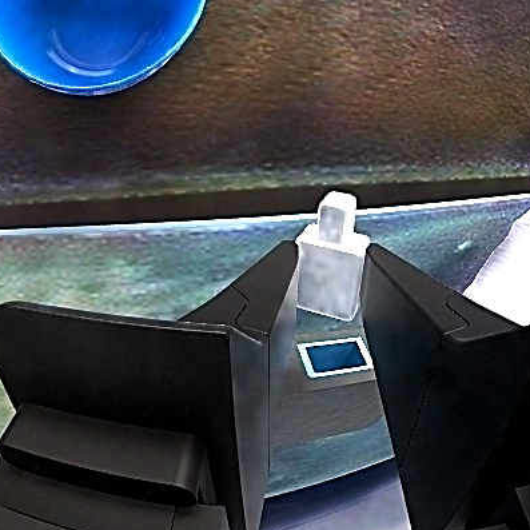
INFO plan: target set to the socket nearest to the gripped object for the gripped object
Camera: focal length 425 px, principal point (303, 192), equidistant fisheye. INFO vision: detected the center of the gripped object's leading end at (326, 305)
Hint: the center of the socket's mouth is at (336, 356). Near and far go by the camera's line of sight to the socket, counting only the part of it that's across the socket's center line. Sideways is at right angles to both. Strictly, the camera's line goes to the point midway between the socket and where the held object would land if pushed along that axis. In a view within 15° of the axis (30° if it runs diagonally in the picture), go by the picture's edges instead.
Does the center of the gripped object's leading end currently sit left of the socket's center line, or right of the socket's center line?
left
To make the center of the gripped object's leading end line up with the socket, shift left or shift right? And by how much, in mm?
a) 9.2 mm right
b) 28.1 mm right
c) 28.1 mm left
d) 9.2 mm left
a
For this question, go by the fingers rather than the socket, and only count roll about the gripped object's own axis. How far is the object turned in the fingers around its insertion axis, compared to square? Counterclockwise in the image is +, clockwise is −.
-23°
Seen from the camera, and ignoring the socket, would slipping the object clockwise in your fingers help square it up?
No
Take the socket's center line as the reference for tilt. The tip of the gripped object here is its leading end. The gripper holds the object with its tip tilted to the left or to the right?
The tip is tilted to the right.
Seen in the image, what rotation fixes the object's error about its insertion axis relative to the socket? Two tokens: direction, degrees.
anticlockwise 41
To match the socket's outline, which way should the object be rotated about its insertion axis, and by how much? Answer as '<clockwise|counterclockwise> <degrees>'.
counterclockwise 41
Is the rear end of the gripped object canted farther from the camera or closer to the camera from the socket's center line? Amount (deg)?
farther, 4°
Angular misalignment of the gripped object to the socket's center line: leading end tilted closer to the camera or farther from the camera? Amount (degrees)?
closer, 4°
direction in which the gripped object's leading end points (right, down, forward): [-0.05, 0.92, 0.39]
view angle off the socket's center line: 40°
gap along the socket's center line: 21.0 mm
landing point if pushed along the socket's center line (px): (306, 349)
